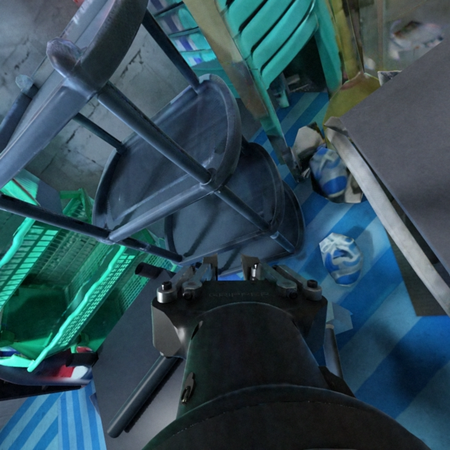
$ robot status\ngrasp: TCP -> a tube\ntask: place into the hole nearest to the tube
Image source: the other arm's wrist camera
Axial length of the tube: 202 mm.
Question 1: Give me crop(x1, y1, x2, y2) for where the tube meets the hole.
crop(270, 290, 370, 390)
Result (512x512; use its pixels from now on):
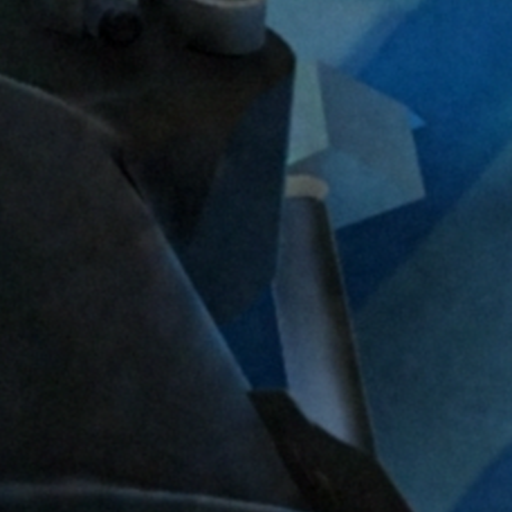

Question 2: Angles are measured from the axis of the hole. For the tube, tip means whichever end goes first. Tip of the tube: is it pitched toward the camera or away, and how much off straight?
Toward, 3°

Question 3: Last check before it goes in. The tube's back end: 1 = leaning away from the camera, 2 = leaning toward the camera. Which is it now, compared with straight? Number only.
1

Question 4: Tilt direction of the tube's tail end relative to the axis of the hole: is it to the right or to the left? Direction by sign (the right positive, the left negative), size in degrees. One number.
3
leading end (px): (293, 209)
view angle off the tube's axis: 66 degrees
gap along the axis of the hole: 0.0082 m
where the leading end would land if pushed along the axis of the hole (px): (291, 192)
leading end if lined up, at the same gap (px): (295, 209)
